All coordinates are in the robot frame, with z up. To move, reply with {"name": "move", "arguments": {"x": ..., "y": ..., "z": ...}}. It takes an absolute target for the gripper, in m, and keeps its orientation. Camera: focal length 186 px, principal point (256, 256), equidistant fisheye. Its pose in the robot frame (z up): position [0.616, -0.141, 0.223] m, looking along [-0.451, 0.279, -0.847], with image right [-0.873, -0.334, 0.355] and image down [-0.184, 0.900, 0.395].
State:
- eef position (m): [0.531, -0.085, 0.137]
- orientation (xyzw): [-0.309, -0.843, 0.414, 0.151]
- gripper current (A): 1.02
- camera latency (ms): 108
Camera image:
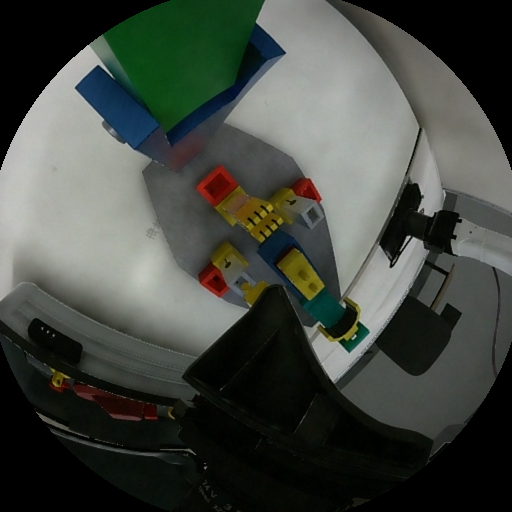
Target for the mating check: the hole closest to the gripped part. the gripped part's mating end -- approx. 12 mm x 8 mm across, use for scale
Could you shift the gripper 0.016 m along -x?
{"name": "move", "arguments": {"x": 0.515, "y": -0.085, "z": 0.137}}
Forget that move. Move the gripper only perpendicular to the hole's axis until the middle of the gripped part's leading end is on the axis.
{"name": "move", "arguments": {"x": 0.528, "y": -0.081, "z": 0.137}}
